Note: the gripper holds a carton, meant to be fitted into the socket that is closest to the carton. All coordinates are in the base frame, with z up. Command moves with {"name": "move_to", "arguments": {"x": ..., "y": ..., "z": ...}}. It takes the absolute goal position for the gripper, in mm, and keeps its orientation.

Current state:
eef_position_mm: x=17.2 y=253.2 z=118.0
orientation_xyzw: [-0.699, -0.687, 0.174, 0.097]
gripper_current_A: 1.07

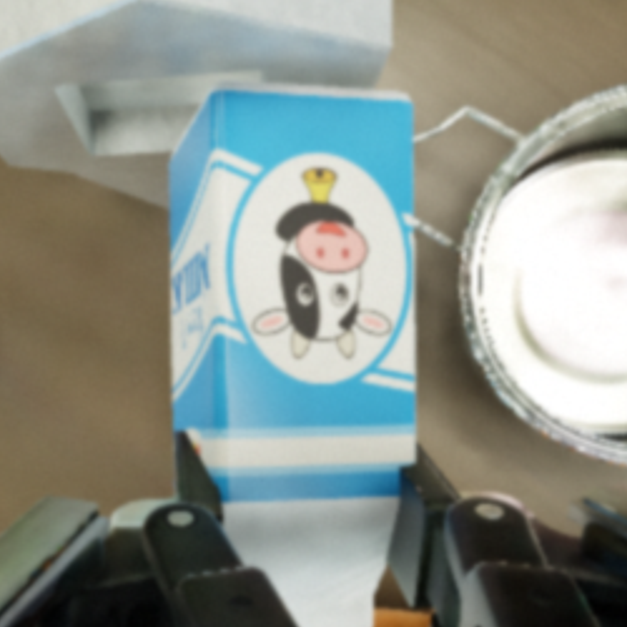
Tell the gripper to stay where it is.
{"name": "move_to", "arguments": {"x": 17.2, "y": 253.2, "z": 118.0}}
